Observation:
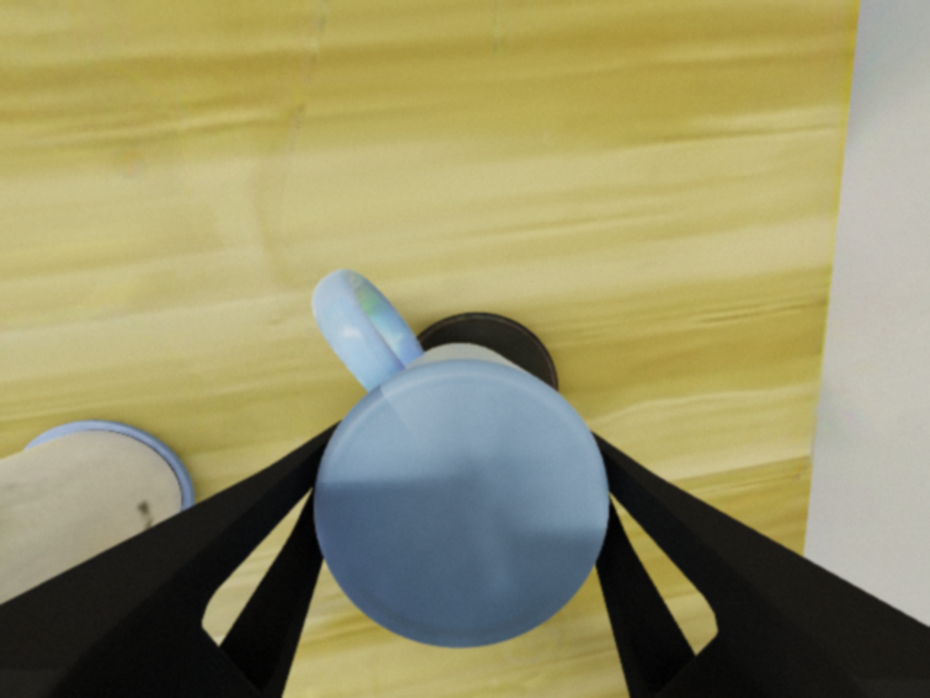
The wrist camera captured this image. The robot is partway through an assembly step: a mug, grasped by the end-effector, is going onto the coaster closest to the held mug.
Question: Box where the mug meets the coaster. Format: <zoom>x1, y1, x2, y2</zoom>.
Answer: <zoom>180, 150, 670, 640</zoom>
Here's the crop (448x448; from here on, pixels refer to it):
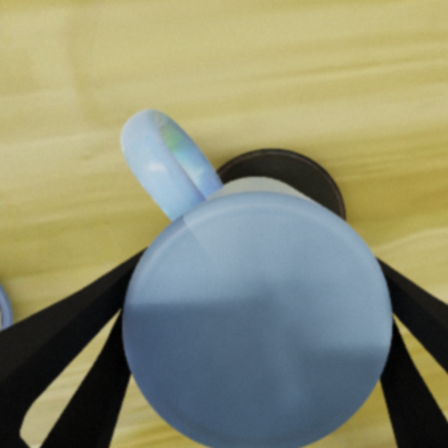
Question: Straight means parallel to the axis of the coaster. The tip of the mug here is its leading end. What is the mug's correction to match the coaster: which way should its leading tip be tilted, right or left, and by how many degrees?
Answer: Left, 2 degrees
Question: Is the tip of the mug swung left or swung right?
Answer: It's swung right.
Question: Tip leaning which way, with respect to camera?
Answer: Away from the camera.
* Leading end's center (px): [256, 242]
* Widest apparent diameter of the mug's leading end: 132 px
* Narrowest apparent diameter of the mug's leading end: 129 px
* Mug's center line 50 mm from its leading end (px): [257, 274]
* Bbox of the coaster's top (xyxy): [191, 148, 346, 297]
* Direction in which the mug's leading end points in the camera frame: [-0.03, -0.06, 1.00]
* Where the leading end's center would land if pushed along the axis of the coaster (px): [253, 227]
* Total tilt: 8°
